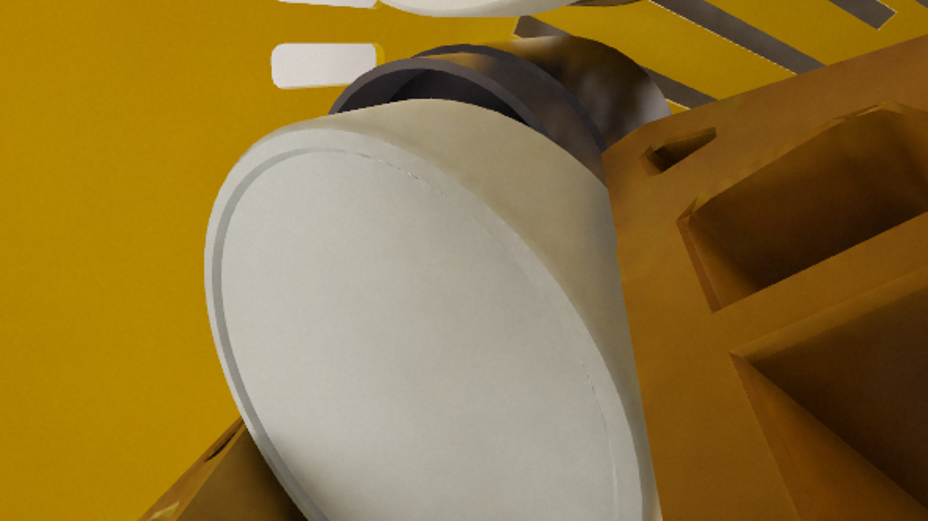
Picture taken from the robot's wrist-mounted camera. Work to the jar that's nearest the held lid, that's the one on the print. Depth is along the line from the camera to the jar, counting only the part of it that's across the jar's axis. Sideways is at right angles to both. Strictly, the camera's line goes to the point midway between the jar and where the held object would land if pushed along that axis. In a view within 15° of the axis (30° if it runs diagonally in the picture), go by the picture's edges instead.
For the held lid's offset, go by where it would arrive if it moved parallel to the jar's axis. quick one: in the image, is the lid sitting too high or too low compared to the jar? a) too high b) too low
b

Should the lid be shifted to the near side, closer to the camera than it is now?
No

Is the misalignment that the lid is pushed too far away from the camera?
No

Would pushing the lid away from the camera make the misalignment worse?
No
